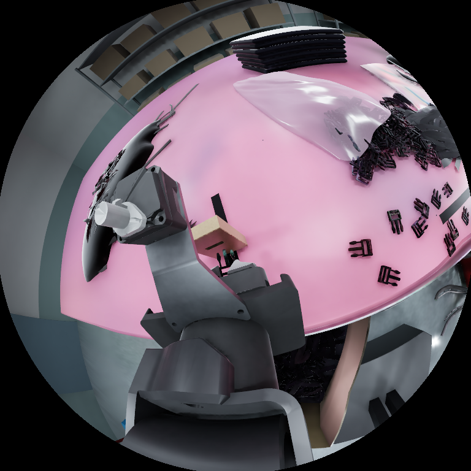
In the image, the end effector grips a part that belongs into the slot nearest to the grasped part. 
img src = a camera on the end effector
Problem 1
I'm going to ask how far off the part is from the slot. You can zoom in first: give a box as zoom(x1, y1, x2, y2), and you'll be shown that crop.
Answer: zoom(170, 200, 270, 300)
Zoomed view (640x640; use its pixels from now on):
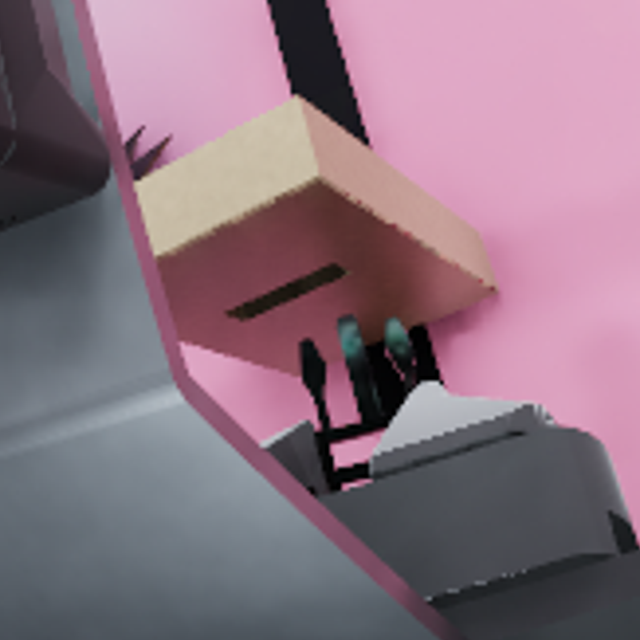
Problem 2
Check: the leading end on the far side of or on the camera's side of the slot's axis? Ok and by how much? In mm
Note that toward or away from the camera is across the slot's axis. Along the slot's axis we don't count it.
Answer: 2.7 mm to the camera's side
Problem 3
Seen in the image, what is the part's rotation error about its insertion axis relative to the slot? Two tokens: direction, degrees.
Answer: clockwise 24
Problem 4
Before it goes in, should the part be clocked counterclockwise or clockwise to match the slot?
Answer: counterclockwise
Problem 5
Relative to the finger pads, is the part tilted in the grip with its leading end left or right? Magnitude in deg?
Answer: 0°
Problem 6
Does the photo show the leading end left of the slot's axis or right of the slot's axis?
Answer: Right
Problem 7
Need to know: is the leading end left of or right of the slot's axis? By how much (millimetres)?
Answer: 9.5 mm right
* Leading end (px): (345, 318)
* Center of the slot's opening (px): (286, 293)
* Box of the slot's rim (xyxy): [222, 262, 352, 321]
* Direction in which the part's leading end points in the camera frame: [-0.26, -0.88, 0.39]
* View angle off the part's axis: 71°
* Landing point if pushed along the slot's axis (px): (333, 275)
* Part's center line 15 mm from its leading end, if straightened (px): (366, 392)
